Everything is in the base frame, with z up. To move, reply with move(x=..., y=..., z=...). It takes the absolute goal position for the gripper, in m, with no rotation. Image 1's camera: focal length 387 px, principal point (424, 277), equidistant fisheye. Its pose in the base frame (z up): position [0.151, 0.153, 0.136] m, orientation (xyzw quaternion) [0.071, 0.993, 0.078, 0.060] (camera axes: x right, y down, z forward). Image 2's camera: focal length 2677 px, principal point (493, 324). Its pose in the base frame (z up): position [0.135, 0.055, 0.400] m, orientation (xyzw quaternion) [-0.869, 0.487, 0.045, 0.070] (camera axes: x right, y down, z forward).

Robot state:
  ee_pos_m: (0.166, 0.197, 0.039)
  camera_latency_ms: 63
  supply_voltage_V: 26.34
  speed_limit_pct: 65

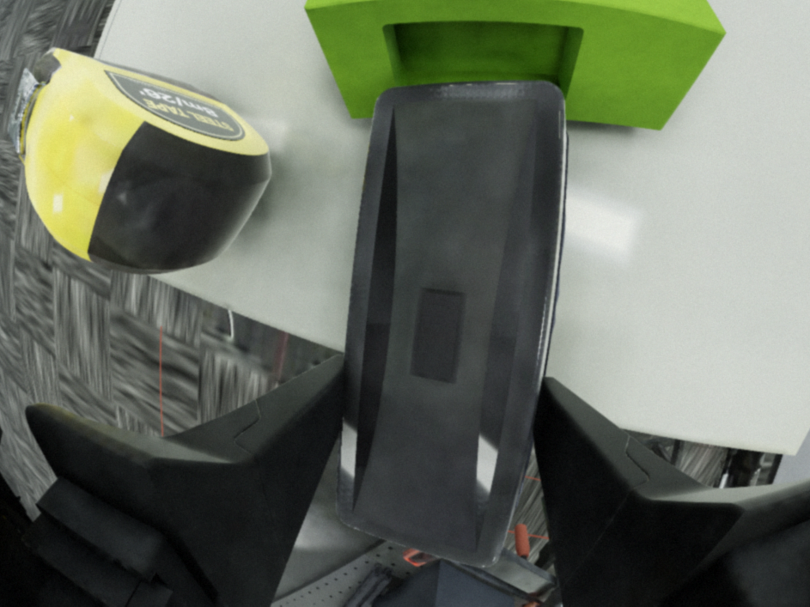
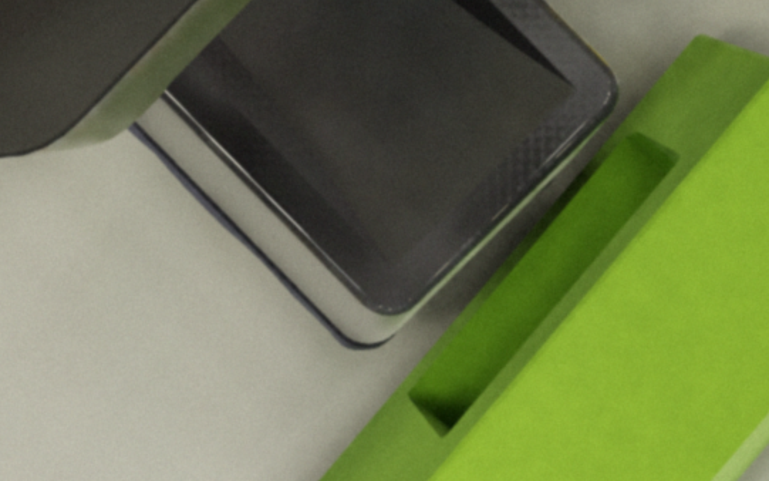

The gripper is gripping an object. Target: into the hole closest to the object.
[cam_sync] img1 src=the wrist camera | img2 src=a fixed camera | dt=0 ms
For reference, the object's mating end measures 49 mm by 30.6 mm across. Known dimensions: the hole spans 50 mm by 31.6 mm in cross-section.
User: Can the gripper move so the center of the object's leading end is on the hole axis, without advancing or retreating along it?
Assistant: move(x=0.164, y=0.194, z=0.047)
